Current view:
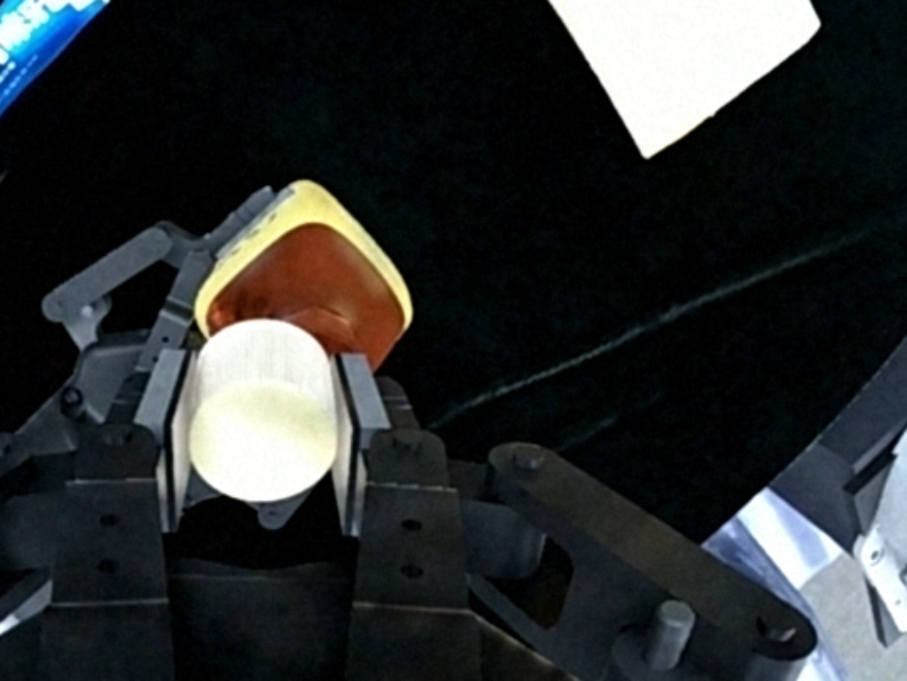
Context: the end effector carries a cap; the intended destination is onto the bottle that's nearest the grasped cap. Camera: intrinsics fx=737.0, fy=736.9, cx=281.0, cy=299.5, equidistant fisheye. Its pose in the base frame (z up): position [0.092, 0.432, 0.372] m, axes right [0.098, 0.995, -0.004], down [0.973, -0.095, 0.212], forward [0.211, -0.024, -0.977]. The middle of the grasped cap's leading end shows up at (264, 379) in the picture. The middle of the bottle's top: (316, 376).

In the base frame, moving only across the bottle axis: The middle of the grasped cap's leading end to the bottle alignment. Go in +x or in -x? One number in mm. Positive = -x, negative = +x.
-4
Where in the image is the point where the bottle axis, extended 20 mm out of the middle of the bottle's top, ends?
(320, 405)
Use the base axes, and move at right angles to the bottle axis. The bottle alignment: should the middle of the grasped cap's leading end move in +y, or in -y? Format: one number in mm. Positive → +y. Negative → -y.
+12
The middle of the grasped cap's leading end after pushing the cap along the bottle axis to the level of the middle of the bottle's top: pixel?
(265, 364)
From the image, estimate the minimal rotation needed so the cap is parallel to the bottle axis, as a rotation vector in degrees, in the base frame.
[0, -13, 0]
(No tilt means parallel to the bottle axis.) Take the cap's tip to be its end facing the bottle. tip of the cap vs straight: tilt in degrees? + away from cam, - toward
-13.0°
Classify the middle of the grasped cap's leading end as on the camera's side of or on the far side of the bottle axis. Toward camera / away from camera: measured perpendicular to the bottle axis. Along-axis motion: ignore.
camera's side
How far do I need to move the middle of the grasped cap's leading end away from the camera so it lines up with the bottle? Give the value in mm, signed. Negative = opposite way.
+3
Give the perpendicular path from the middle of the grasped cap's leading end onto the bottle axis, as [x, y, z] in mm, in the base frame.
[4.3, 11.9, 0.0]
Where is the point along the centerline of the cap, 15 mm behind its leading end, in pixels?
(263, 417)
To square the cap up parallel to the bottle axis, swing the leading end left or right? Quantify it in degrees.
0.4° right
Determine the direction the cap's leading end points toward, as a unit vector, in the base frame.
[-0.22, 0.01, -0.97]
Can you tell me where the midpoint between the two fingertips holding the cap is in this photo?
(262, 406)
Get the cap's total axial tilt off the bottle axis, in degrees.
13.0
